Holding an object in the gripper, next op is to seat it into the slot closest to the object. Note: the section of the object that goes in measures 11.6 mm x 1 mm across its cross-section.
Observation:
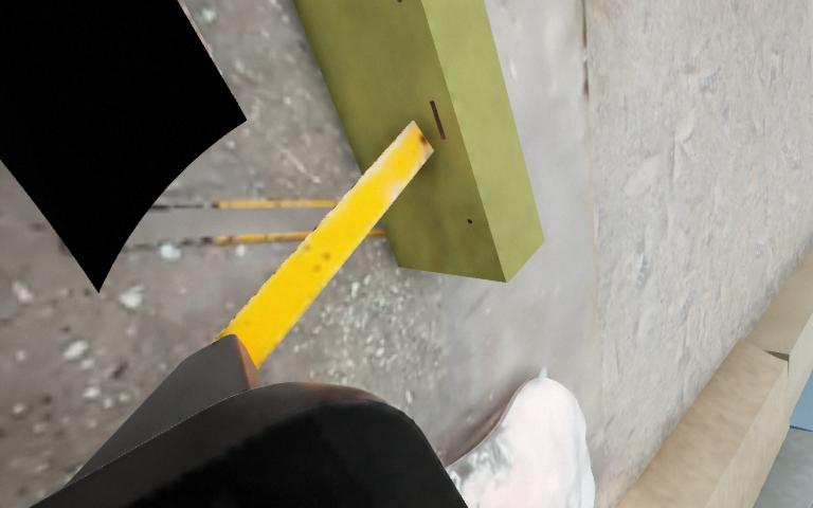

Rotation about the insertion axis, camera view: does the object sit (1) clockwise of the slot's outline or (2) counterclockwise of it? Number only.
2

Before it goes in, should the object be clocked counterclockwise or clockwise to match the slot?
clockwise

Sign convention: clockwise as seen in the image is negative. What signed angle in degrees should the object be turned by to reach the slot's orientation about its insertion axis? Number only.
-13.7

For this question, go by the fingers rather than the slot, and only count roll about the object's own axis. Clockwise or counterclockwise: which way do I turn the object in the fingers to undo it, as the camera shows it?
clockwise

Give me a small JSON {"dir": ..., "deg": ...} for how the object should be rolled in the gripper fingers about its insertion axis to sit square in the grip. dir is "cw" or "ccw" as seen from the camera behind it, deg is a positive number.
{"dir": "cw", "deg": 13.4}

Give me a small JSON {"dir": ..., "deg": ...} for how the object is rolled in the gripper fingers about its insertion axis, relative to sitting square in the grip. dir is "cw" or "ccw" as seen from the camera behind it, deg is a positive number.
{"dir": "ccw", "deg": 13.4}

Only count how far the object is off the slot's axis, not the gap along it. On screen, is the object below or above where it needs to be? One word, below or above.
below

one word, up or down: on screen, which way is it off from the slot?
down

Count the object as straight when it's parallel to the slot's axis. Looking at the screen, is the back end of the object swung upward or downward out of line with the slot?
downward

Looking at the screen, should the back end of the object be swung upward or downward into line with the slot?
upward

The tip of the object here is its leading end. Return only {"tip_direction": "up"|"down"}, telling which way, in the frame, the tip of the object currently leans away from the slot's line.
{"tip_direction": "up"}

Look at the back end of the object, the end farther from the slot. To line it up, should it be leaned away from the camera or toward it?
Away

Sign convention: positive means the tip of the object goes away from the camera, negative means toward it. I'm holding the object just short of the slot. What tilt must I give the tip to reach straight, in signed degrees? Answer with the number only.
-7.6

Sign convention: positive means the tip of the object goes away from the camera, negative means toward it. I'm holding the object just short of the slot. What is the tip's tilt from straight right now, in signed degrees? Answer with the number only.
7.6

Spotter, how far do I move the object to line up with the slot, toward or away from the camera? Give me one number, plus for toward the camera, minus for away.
+5.9 mm

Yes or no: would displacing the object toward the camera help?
Yes

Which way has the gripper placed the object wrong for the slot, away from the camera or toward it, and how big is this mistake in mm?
Away from the camera, 5.9 mm.
